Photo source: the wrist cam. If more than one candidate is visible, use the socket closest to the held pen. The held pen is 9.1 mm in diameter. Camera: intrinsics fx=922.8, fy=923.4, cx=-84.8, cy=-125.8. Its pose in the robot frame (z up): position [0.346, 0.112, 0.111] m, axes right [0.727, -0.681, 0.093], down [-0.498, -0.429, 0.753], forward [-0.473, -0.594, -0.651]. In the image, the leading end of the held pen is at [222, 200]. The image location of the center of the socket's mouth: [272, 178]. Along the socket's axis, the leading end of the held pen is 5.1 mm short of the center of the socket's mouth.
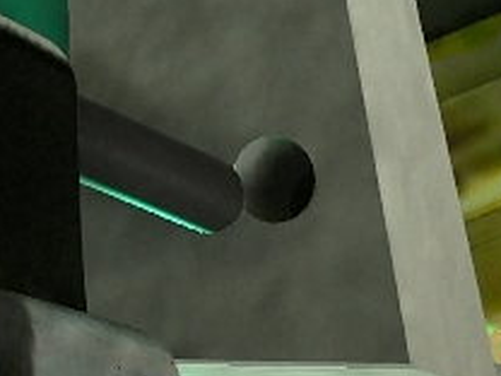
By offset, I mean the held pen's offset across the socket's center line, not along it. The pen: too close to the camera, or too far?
Too far
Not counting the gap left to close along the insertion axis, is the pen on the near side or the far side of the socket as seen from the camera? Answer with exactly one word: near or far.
far
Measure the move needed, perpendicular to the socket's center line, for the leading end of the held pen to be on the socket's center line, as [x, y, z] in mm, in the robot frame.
[5.3, 0.0, -2.2]
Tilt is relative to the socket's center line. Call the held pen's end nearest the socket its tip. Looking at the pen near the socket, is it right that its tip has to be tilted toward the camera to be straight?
No
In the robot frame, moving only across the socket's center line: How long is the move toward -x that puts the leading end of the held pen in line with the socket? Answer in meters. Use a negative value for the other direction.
-0.0053
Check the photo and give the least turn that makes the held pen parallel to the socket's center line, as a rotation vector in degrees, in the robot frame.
[8, 0, -10]
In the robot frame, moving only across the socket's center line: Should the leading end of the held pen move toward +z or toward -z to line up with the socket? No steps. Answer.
-z
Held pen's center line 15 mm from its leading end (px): [139, 163]
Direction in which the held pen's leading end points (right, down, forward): [0.80, 0.43, 0.40]
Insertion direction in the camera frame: [0.68, 0.43, 0.59]
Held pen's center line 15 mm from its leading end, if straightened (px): [160, 172]
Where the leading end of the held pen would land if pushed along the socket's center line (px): [241, 209]
